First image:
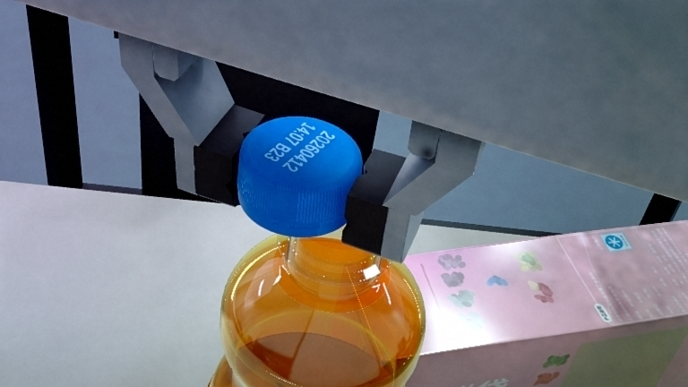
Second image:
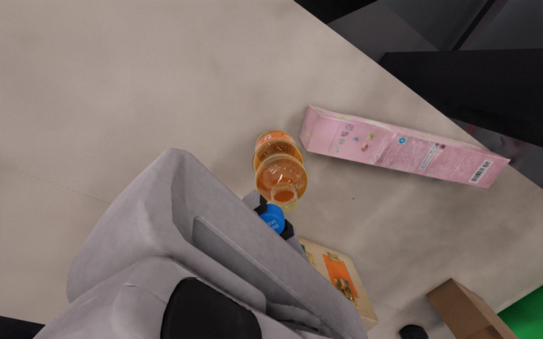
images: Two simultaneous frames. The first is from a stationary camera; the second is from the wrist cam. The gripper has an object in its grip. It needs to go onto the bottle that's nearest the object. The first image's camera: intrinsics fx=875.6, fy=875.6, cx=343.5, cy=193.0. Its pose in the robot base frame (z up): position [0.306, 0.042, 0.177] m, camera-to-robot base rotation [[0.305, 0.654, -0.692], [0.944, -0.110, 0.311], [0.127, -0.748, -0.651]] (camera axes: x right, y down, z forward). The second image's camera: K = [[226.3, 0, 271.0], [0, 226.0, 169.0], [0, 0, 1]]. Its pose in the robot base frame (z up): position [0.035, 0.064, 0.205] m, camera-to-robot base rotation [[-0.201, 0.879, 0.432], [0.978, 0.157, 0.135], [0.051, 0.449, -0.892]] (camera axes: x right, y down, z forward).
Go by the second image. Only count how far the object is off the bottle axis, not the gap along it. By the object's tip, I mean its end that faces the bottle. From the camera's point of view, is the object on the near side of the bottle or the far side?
The far side.
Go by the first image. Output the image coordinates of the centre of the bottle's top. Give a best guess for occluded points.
(338, 231)
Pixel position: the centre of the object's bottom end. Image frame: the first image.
(298, 197)
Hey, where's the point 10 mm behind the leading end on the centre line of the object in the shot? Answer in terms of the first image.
(301, 164)
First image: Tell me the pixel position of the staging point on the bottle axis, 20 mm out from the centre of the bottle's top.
(348, 173)
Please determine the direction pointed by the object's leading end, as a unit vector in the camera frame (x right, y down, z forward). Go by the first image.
[-0.11, 0.75, 0.66]
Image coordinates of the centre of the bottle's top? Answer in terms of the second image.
(284, 198)
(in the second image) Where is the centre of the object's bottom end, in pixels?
(268, 216)
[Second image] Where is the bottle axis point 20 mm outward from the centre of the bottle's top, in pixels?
(286, 211)
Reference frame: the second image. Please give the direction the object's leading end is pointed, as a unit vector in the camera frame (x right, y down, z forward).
[-0.03, -0.44, 0.90]
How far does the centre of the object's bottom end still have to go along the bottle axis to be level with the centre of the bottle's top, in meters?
0.0210 m
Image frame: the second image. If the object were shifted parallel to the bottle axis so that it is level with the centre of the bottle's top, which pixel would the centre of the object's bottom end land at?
(267, 202)
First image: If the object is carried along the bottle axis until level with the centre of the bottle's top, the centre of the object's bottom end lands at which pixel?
(290, 259)
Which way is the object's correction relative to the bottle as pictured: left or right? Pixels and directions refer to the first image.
Right
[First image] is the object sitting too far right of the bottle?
no
